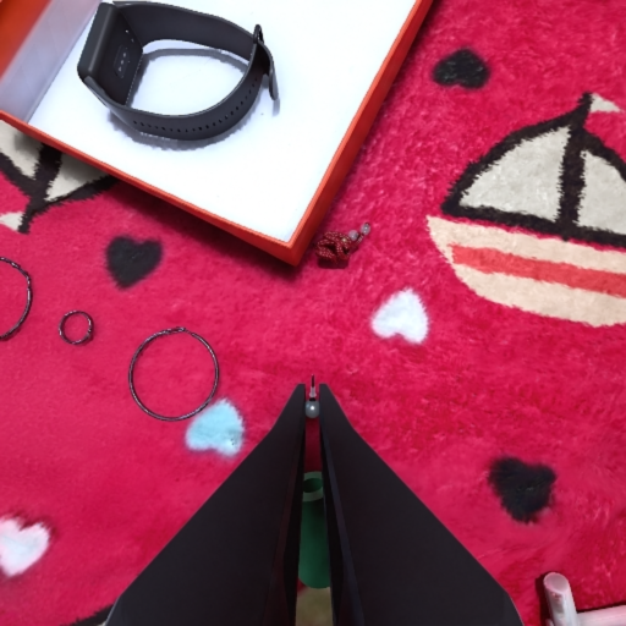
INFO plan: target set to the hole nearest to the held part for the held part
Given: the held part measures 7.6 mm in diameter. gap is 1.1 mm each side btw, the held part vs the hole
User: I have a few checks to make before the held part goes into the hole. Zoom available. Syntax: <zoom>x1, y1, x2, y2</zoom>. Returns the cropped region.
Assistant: <zoom>230, 310, 440, 520</zoom>
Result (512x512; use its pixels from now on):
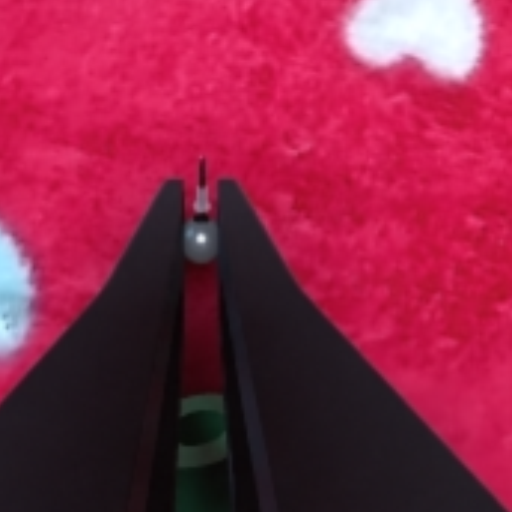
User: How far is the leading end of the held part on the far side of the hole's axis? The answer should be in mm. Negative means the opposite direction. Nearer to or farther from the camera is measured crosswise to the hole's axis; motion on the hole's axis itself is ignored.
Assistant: +0.4
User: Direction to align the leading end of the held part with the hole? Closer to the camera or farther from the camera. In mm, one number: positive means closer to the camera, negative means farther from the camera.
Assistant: +0.4
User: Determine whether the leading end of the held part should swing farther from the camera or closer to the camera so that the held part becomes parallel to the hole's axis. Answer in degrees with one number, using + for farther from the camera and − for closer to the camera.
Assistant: -14
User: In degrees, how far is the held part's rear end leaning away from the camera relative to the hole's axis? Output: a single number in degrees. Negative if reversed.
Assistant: -14
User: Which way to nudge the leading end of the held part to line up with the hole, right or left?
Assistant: left
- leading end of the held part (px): (200, 260)
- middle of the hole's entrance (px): (198, 427)
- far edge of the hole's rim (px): (197, 411)
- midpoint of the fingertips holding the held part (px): (200, 206)
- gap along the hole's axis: 25.8 mm
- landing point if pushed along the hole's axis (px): (223, 421)
